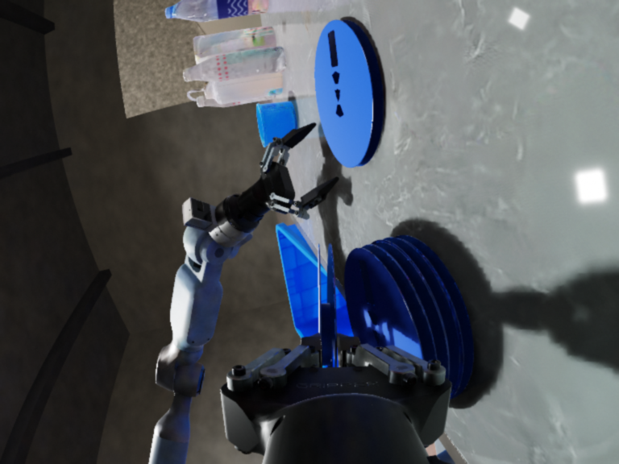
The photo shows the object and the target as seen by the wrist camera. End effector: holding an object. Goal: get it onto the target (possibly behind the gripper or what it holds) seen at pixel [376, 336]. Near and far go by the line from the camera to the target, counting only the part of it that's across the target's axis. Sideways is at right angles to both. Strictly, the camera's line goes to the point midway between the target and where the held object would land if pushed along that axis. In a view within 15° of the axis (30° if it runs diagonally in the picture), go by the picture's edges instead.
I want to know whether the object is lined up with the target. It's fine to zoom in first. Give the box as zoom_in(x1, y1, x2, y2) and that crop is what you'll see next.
zoom_in(150, 84, 530, 464)
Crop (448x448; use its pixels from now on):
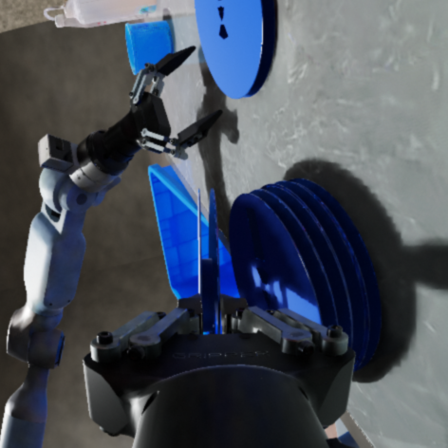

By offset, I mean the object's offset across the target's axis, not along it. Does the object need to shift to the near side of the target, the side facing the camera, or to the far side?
near

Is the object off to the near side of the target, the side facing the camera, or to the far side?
far

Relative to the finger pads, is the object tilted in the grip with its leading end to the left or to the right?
Right

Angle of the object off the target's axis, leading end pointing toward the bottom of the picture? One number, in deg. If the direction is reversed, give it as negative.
16

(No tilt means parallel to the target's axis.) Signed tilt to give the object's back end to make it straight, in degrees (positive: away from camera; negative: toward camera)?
-7°

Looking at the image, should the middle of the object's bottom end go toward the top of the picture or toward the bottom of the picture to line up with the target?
Down
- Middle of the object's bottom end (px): (213, 295)
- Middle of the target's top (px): (267, 297)
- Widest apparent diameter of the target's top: 213 px
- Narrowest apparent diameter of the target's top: 72 px
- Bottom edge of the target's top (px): (297, 395)
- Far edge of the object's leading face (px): (209, 301)
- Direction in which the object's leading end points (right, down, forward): [1.00, -0.01, -0.02]
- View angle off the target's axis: 72°
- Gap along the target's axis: 40.7 mm
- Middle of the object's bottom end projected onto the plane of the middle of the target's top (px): (258, 281)
